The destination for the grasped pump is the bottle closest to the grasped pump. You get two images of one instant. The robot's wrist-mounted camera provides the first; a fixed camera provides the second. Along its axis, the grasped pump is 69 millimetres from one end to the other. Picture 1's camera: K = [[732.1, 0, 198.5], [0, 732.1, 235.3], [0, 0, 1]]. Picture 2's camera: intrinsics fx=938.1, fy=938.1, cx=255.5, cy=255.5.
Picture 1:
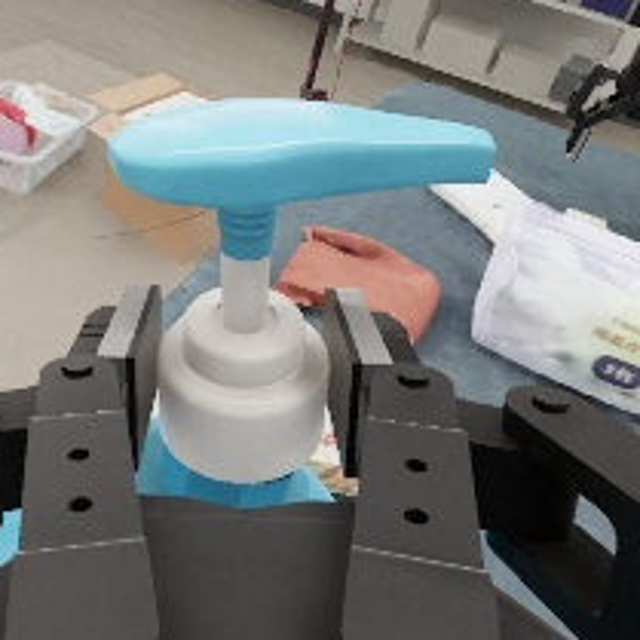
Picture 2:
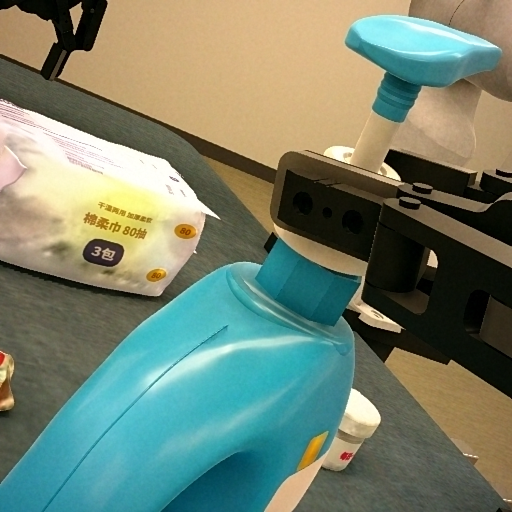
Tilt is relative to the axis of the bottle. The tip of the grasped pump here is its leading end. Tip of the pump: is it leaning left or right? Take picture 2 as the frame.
Right.
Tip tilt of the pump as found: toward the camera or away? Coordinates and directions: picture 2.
As found, the tip is tilted 10° away from the camera.
